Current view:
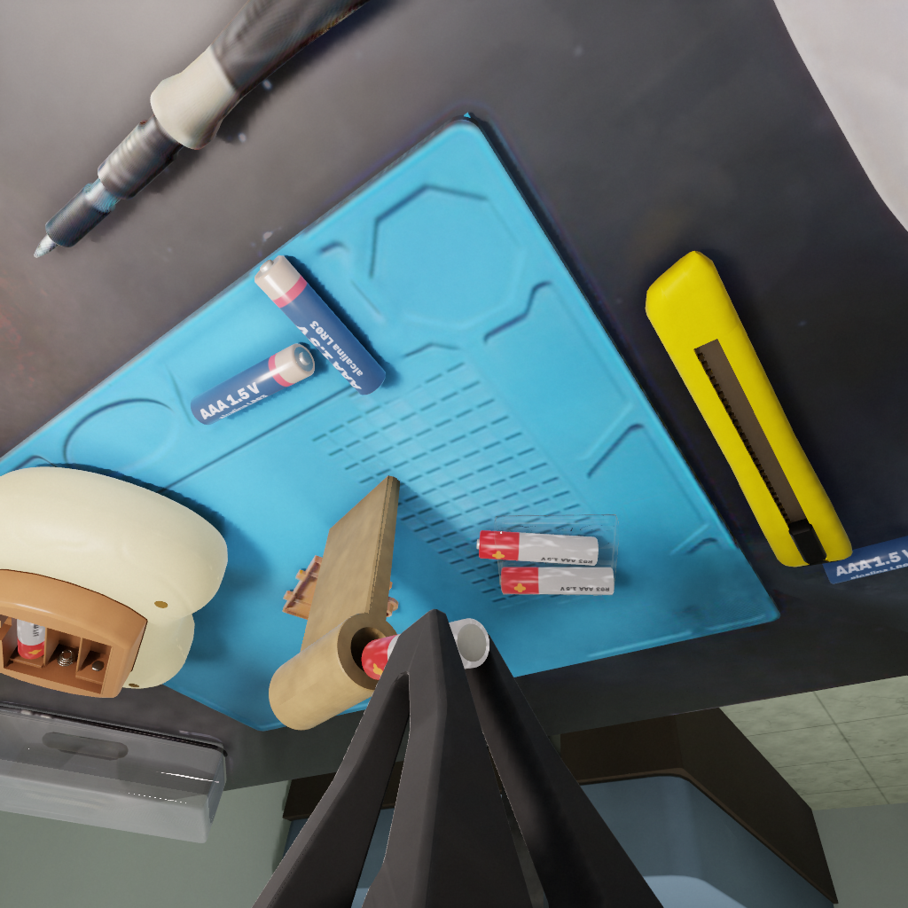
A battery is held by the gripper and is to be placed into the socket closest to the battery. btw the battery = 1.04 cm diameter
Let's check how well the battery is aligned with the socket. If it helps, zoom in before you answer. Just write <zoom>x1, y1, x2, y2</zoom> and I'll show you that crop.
<zoom>310, 610, 430, 730</zoom>
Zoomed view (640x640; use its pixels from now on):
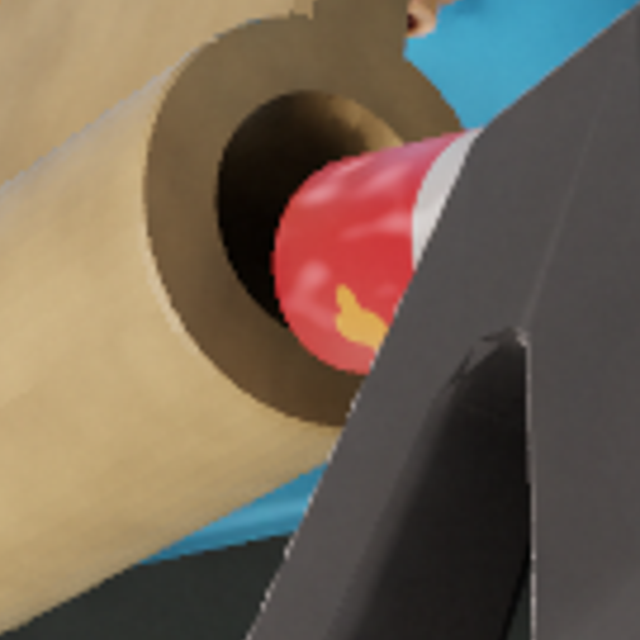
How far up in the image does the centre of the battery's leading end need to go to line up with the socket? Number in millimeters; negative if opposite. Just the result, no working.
+2.8
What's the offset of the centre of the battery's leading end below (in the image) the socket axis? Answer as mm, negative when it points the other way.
+2.8
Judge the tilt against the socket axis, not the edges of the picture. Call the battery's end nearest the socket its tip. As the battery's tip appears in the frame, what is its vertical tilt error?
Tip tilted up
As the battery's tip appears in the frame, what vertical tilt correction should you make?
Tip tilted down
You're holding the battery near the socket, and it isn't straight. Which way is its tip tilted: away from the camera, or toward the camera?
away
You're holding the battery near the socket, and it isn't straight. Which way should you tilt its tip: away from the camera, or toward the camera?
toward
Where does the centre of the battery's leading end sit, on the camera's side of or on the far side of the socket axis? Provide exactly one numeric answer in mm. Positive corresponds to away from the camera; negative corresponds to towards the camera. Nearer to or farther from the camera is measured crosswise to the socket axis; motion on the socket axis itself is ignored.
-2.6
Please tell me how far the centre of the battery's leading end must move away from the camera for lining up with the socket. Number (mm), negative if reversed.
+2.6
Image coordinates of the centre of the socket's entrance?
(326, 214)
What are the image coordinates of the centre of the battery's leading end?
(351, 265)
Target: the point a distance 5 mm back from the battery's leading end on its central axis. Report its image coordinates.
(399, 257)
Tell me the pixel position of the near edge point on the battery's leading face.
(269, 312)
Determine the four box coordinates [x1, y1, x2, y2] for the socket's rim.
[215, 91, 433, 343]
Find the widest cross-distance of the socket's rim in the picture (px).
260
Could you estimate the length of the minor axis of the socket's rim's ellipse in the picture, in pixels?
209
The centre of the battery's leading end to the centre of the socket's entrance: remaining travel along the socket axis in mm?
3.3 mm
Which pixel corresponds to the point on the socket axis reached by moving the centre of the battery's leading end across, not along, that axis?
(360, 194)
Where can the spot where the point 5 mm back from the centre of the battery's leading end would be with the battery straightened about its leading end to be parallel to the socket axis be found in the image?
(404, 234)
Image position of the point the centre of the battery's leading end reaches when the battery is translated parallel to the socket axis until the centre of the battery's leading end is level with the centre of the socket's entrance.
(317, 286)
